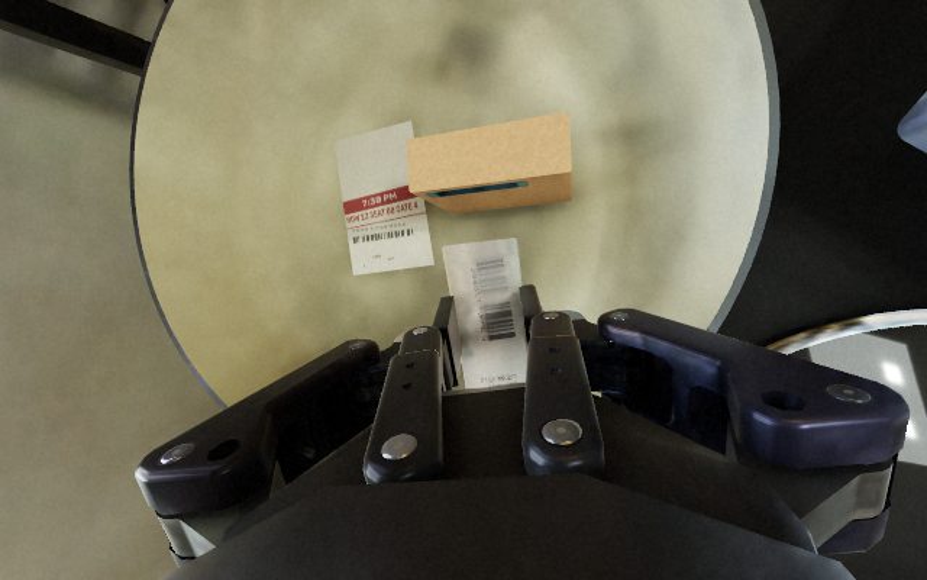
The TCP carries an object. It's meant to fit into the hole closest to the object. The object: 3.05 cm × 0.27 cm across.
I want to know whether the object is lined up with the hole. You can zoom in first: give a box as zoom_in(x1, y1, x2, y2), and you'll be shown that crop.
zoom_in(370, 110, 700, 440)
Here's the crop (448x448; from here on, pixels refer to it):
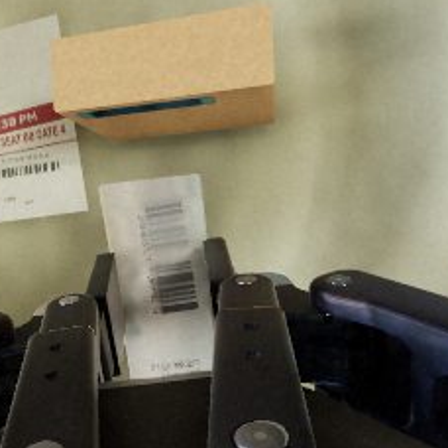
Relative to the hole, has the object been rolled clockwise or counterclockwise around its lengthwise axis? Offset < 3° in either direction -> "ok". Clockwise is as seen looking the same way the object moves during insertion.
Clockwise
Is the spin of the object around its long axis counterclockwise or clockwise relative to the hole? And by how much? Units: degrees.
10° clockwise
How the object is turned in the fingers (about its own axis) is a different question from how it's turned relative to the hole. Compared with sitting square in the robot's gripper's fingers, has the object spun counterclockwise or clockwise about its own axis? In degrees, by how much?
2° counterclockwise
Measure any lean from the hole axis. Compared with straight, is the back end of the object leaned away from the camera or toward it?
Away from the camera
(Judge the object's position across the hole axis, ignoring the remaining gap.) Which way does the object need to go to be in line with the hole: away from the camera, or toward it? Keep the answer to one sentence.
It needs to go away from the camera.
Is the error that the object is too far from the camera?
No
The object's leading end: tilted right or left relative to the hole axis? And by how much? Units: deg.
4° left
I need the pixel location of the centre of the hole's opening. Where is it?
(144,108)
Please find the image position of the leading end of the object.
(148,178)
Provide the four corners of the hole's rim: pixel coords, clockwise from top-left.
(86,112), (199,97), (203,104), (95,117)
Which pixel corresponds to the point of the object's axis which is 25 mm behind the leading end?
(158,260)
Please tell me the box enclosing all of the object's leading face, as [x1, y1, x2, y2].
[98, 171, 199, 184]
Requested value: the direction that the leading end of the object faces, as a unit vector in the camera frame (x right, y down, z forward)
[-0.13, -0.98, -0.12]
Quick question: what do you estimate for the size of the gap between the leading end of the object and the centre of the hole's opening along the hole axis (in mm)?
23
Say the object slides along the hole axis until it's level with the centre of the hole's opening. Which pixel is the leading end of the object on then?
(144,100)
